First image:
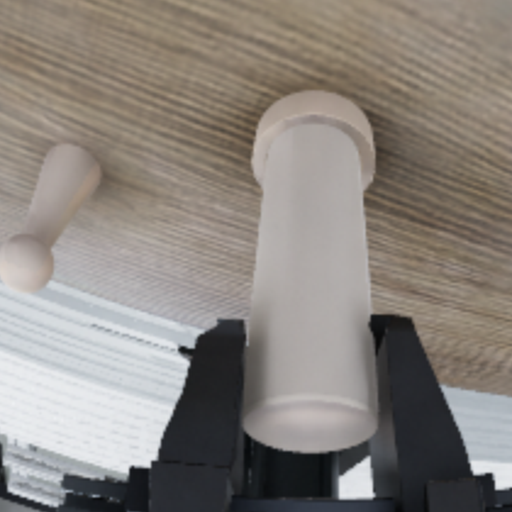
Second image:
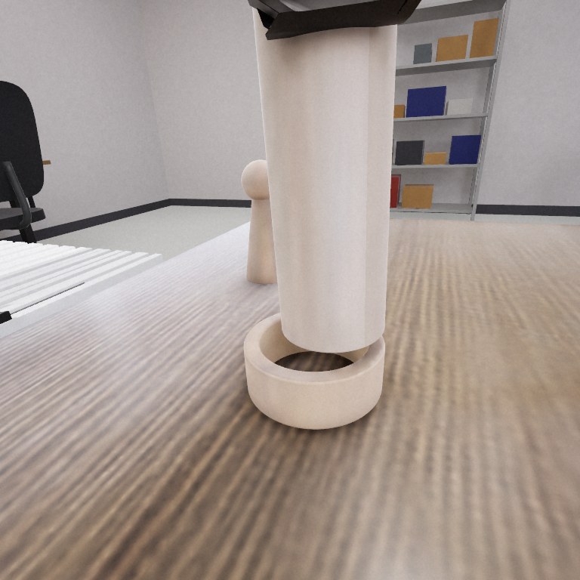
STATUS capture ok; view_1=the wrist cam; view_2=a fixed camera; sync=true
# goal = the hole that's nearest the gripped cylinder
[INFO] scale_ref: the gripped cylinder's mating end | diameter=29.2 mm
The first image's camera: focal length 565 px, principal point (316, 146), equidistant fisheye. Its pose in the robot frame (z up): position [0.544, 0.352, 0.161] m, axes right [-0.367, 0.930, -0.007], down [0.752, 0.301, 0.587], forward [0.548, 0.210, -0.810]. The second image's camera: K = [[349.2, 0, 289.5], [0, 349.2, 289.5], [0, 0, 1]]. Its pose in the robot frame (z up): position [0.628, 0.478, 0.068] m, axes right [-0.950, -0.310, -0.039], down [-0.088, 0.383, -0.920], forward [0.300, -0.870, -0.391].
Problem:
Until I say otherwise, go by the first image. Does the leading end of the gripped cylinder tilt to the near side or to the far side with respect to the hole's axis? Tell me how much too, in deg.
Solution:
2.1° to the near side
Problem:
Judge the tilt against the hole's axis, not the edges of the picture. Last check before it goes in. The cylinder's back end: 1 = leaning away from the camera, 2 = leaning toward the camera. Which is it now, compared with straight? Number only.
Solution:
1
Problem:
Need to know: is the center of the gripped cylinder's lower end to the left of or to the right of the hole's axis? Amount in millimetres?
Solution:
0 mm
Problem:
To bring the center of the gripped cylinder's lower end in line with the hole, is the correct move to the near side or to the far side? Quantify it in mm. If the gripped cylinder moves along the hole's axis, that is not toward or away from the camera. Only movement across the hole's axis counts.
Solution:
6 mm to the far side
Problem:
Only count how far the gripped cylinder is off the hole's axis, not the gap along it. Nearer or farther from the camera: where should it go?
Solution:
farther
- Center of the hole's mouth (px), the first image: (313, 166)
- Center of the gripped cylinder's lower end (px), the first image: (313, 160)
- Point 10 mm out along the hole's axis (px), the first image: (313, 186)
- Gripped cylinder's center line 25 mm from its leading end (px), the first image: (312, 216)
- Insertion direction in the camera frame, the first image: [0.01, -0.59, 0.81]
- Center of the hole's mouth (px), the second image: (313, 337)
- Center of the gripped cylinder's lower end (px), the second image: (332, 325)
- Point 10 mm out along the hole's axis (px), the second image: (312, 306)
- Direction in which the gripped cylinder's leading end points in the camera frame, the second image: [0.07, 0.92, 0.40]
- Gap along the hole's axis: 4 mm
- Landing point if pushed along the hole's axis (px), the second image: (332, 336)
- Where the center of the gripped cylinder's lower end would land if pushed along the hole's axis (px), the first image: (313, 153)
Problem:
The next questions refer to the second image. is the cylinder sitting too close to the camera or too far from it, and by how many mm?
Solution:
too far from the camera, 1 mm
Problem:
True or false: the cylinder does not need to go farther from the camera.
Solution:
True
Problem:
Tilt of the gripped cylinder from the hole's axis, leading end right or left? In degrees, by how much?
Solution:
2.0° right
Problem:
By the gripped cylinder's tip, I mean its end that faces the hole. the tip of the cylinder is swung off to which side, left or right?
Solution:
right
